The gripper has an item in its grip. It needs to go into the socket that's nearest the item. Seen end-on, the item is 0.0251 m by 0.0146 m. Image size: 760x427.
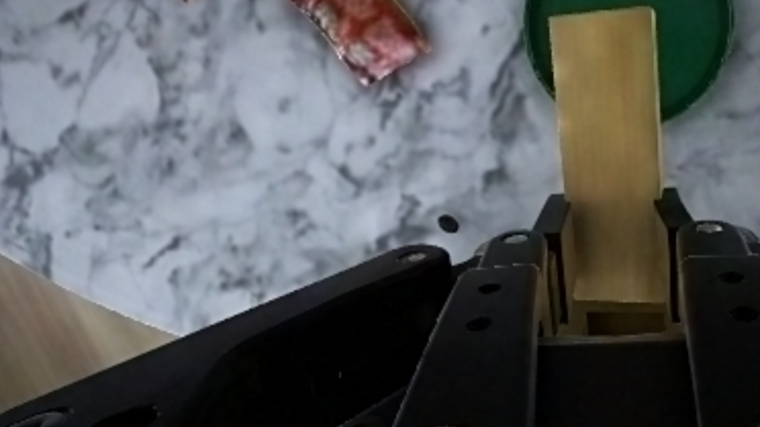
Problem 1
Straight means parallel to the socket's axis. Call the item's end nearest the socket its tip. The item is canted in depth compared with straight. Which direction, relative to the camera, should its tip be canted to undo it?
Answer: Away from the camera
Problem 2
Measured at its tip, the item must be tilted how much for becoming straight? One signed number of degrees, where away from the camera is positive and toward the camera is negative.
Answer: +14.2°
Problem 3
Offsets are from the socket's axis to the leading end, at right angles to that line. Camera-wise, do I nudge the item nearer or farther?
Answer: farther
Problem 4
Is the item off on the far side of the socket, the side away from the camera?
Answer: No
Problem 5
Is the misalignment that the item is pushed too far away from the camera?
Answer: No
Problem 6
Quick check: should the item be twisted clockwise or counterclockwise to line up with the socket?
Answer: counterclockwise
